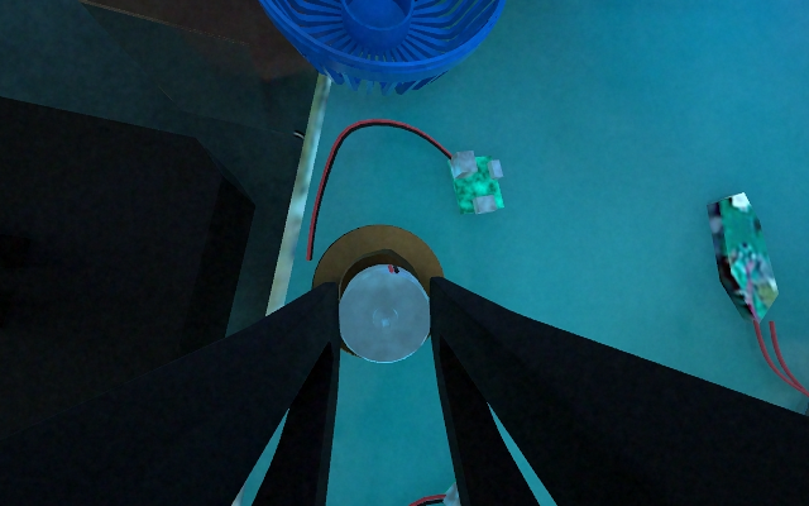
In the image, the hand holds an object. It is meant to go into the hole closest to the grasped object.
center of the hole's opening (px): x=381, y=290
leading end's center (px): x=384, y=306
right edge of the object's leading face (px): x=426, y=306
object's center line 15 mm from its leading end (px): x=385, y=322

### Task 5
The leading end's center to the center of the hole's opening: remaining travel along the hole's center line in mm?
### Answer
Unclear when looking along the axis: roughly 0 to 10 mm. A look from the side would settle it.
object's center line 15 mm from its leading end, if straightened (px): x=390, y=308
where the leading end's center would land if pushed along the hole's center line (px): x=383, y=305

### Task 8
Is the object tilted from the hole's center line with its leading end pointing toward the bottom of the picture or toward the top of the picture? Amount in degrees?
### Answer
12° up

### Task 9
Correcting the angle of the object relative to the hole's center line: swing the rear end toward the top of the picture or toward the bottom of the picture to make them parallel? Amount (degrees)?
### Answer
12° up

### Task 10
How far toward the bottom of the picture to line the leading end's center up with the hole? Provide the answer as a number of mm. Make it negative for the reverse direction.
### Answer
-4.4

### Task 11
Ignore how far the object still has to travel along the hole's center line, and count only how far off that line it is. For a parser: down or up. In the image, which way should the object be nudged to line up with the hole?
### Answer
up
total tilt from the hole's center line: 13°
